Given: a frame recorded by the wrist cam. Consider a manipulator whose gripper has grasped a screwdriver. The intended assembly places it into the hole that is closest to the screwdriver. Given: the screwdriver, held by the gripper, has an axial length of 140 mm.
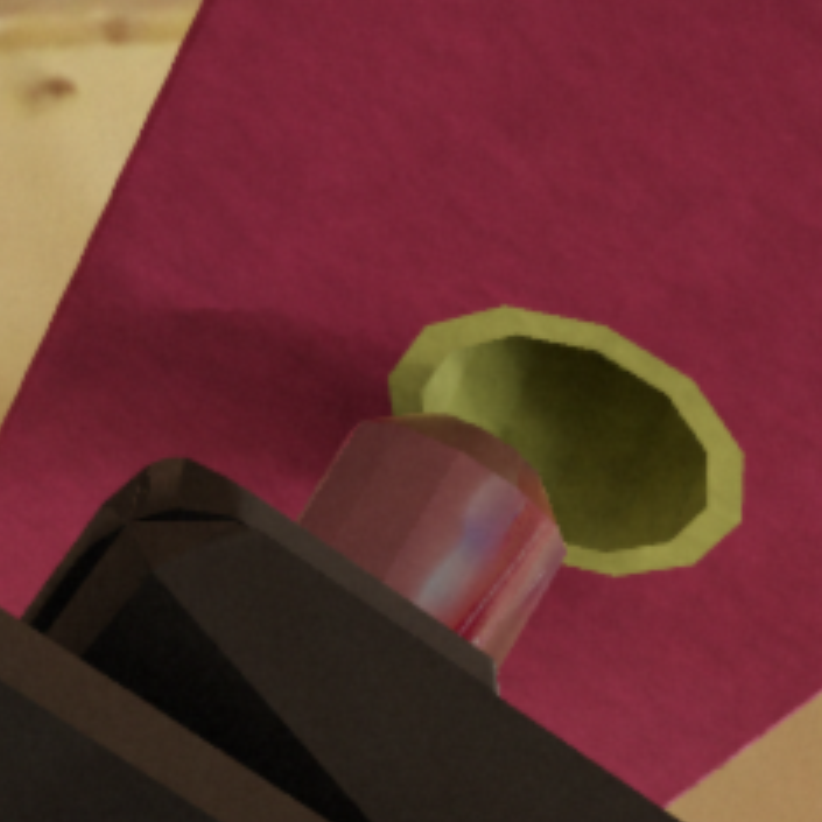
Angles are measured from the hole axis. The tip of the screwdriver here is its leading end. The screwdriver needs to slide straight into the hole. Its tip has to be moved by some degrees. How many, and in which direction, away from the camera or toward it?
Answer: 19.8 degrees, away from the camera.

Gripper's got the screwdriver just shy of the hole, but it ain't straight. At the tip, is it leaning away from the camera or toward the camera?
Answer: Toward

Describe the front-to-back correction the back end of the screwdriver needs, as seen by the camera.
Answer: Leaning toward the camera

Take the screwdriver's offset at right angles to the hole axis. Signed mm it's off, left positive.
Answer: 6.0 mm

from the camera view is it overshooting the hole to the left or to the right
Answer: to the left

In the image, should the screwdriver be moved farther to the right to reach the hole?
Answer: Yes

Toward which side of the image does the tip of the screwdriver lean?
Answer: Right

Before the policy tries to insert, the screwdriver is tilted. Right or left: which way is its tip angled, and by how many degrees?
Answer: Right, 5.1 degrees
